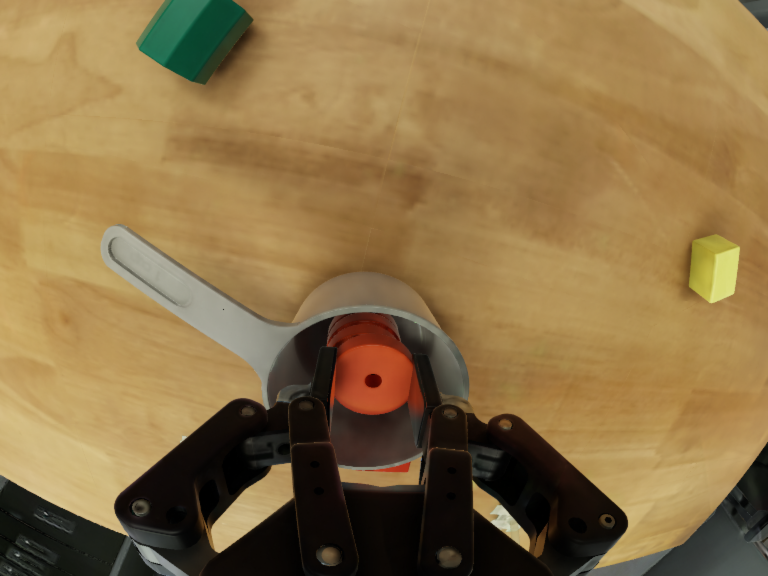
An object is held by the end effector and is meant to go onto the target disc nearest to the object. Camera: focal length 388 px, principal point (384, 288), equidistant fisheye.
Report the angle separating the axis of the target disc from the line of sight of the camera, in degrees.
34
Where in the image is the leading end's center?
(372, 369)
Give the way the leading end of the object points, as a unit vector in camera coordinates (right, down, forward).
[-0.04, -0.38, 0.92]
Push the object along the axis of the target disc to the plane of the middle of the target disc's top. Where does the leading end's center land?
(372, 360)
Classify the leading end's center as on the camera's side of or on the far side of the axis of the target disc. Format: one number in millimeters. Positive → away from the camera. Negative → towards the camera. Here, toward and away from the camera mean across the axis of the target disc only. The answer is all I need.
-5
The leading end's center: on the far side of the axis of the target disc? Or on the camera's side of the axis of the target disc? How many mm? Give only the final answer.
5 mm to the camera's side
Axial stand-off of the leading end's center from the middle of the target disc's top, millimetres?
8 mm
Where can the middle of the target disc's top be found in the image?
(364, 368)
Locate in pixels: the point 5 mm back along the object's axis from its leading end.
(372, 375)
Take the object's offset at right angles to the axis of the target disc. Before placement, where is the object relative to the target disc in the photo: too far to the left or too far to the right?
It's too far to the right.
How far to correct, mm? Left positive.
4 mm
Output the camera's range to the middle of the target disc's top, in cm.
18.2 cm
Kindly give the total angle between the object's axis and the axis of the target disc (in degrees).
2
